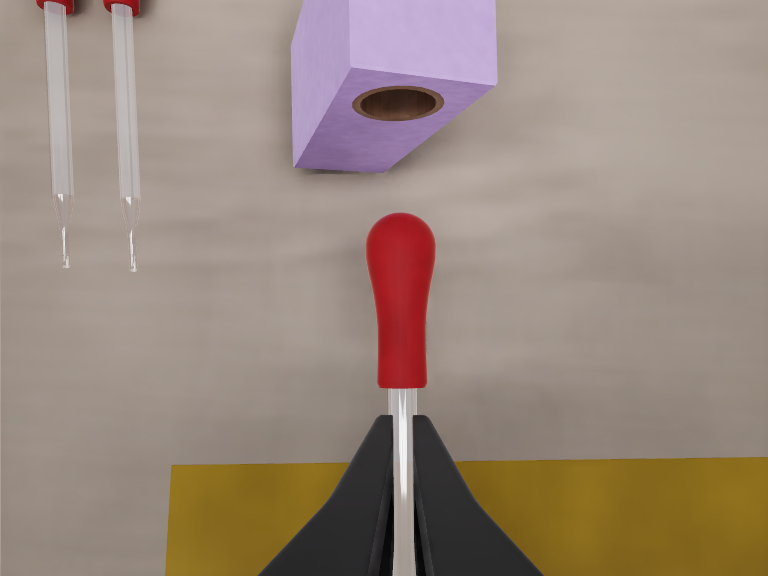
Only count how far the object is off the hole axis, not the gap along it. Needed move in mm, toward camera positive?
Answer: 4.7 mm

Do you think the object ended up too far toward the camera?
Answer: No

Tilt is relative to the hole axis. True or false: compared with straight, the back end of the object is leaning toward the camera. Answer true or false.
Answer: true

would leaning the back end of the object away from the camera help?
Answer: yes
